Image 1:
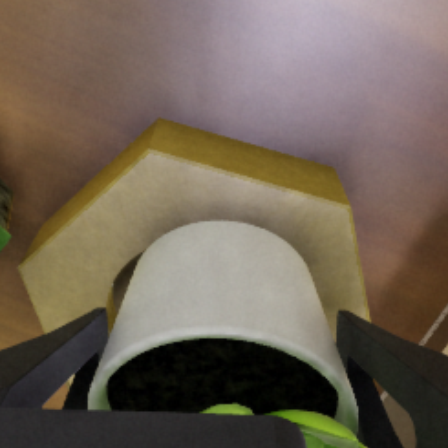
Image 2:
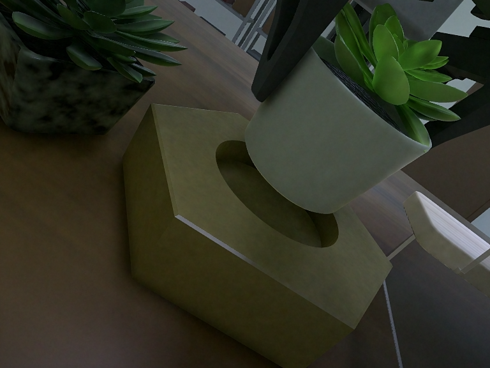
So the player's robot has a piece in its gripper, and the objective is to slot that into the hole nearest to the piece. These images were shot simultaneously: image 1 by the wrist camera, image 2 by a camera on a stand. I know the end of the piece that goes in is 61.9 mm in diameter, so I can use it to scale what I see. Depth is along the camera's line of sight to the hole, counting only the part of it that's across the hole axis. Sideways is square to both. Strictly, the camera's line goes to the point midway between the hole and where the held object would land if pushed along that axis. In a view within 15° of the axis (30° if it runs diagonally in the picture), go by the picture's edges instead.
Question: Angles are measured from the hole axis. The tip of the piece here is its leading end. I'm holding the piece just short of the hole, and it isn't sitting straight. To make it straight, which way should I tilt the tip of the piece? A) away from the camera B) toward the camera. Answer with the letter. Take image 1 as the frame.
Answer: A
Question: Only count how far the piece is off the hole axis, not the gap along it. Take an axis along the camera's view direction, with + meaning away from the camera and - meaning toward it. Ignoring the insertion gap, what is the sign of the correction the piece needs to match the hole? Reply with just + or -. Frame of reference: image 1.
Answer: +
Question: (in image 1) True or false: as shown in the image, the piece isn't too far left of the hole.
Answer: True
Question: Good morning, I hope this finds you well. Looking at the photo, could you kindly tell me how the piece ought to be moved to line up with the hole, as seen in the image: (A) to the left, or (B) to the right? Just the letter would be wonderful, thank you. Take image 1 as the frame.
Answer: A
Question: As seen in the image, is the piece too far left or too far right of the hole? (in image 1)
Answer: Too far right
